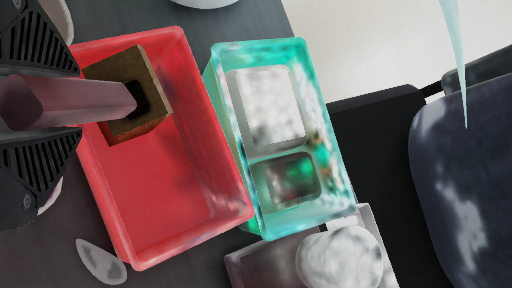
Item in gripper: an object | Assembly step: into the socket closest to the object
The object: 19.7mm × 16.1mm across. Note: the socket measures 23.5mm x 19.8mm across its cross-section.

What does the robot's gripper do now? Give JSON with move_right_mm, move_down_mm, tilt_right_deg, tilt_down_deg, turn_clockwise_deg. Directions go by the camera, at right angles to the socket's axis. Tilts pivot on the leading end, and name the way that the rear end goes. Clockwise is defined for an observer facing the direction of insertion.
{"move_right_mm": 5.7, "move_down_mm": -0.3, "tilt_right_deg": 6, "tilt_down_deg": 1, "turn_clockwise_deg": 12}

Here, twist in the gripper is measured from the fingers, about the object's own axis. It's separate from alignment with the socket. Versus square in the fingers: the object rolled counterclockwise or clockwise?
Counterclockwise
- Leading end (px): (120, 100)
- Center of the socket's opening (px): (130, 99)
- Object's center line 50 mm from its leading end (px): (85, 101)
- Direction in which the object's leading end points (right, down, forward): [0.07, -0.10, 0.99]

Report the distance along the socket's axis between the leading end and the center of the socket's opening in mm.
Can't tell exactly from nearly end-on: about 0 to 19 mm. A look from the side would settle it.
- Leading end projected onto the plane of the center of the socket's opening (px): (121, 100)
